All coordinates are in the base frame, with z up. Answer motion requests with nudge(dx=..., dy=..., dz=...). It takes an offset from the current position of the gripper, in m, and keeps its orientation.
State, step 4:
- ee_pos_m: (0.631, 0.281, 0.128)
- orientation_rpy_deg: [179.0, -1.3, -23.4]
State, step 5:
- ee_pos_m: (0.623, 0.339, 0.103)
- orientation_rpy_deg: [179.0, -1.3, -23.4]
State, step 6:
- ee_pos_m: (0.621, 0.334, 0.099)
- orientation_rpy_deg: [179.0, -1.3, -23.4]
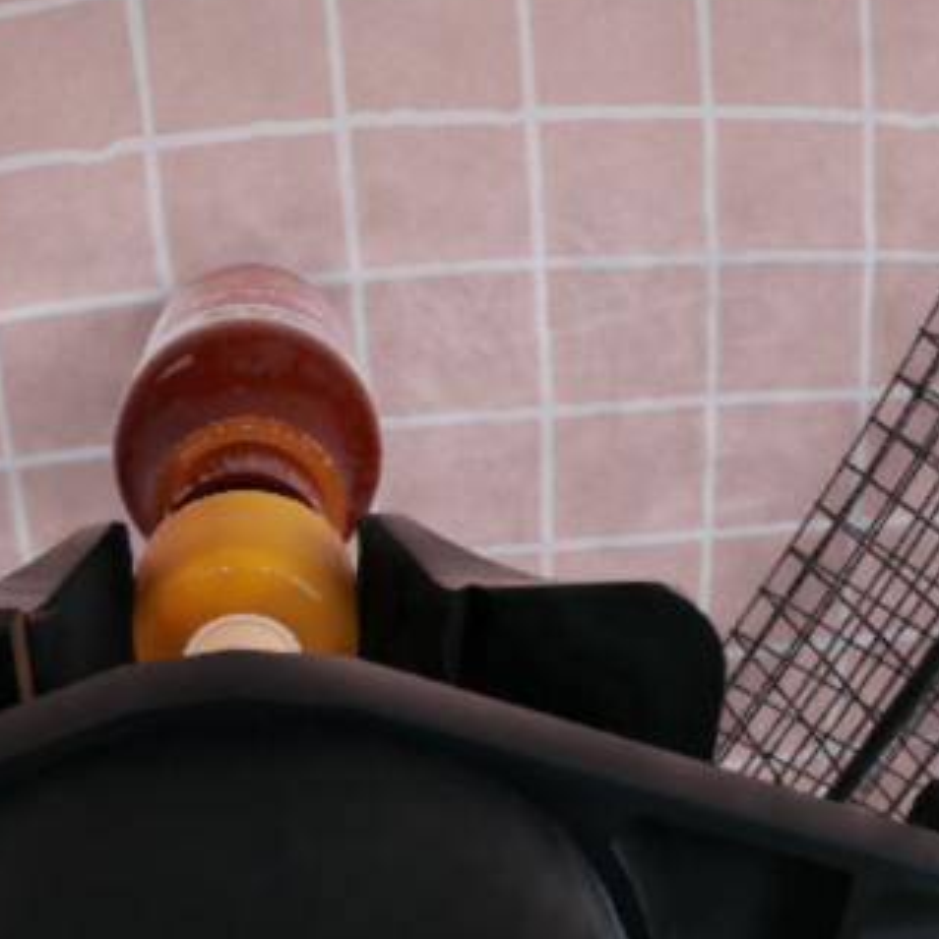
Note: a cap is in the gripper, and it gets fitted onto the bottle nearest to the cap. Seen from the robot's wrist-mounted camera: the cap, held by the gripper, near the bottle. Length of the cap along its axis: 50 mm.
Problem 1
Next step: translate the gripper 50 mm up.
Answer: nudge(dx=0.000, dy=0.000, dz=0.050)
